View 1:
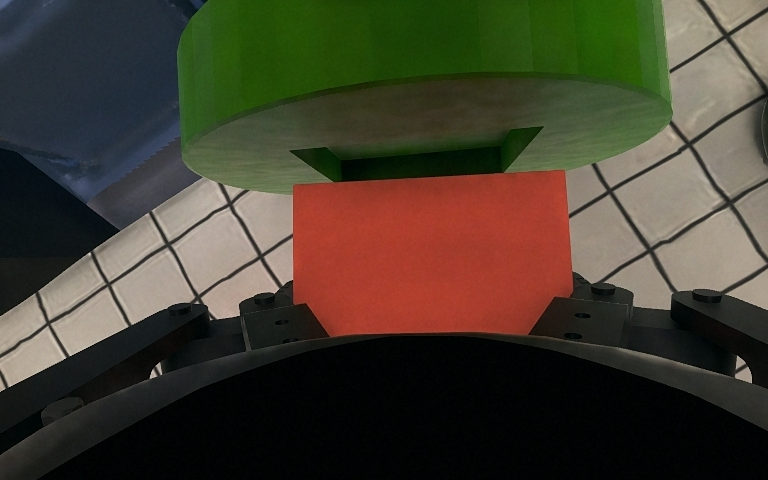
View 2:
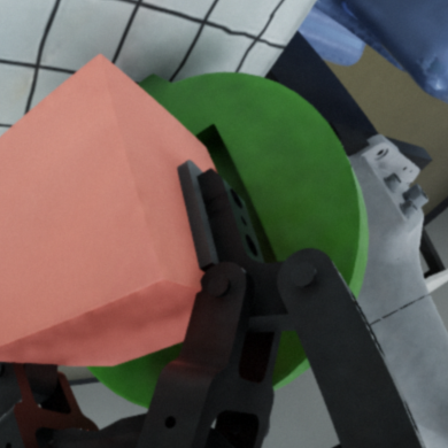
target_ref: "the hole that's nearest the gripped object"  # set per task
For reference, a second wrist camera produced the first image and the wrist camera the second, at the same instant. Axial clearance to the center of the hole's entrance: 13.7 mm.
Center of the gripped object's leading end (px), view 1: x=425, y=195
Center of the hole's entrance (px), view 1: x=417, y=164
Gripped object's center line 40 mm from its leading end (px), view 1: x=430, y=317
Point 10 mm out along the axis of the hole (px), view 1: x=419, y=191
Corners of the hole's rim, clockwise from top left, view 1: x=288, y=150, x=544, y=125, x=502, y=174, x=341, y=188
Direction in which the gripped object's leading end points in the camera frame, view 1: [-0.04, -1.00, 0.04]
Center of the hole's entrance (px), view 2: x=174, y=229
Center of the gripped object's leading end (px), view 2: x=162, y=257
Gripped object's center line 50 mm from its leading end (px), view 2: x=73, y=225
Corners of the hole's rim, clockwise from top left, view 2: x=98, y=200, x=214, y=121, x=280, y=268, x=130, y=337
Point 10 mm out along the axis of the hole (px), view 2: x=161, y=223
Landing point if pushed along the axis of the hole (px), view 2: x=180, y=263
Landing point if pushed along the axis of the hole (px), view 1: x=422, y=154
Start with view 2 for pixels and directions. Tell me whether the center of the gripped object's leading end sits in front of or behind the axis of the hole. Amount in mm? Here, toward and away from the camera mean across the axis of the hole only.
In front, 9 mm
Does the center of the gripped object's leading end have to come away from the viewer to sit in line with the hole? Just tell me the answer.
Yes
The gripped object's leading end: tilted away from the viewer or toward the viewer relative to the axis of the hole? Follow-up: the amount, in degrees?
Away, 1°
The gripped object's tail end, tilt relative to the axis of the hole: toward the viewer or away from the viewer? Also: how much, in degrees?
Toward, 1°
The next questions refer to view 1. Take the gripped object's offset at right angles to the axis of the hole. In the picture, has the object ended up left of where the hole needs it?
No
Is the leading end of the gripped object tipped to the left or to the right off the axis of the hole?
Right
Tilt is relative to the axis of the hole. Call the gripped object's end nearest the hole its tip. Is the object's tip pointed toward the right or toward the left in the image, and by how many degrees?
Toward the right, 2°
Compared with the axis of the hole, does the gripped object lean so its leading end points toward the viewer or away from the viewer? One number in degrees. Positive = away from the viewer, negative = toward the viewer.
0
